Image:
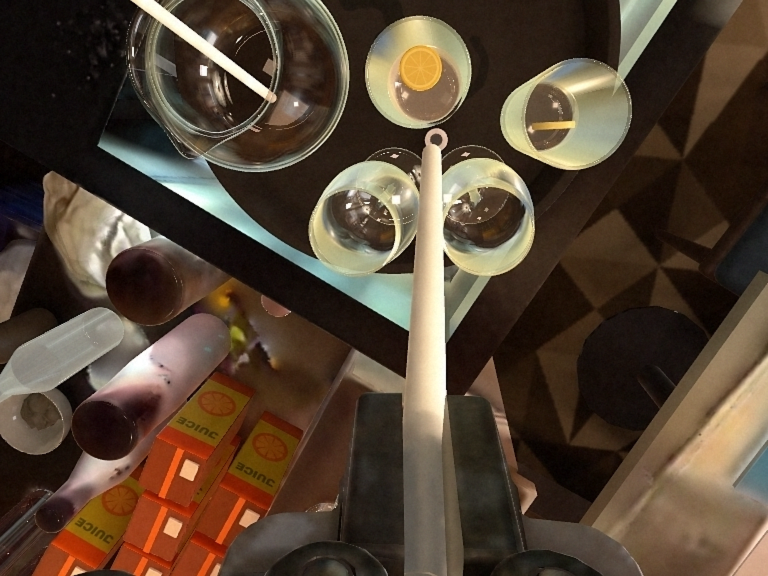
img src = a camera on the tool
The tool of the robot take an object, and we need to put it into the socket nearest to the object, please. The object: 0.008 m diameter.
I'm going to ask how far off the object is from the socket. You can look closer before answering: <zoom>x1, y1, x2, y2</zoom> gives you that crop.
<zoom>390, 100, 490, 200</zoom>
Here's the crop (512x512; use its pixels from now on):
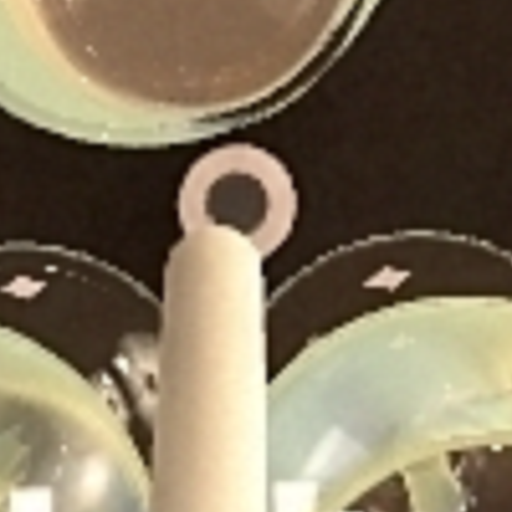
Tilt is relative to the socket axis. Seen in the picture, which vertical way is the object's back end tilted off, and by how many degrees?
Down, 14°
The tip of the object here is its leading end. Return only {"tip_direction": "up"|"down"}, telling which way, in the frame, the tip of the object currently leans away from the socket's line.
{"tip_direction": "up"}
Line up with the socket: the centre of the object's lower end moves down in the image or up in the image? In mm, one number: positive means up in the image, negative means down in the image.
1.5
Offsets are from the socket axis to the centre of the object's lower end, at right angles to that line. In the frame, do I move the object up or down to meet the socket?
up
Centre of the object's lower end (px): (213, 273)
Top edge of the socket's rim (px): (237, 171)
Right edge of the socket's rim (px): (269, 205)
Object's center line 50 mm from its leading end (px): (208, 481)
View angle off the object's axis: 16°
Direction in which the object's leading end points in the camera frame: [0.08, -0.49, 0.87]
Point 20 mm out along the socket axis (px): (235, 208)
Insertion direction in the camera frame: [0.09, -0.26, 0.96]
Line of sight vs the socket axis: 1°
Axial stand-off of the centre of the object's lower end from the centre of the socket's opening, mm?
Hard to tell when looking along the axis: probably 194 to 242 mm. A side view would settle it.
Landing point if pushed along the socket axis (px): (232, 215)
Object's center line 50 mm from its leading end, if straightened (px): (203, 303)
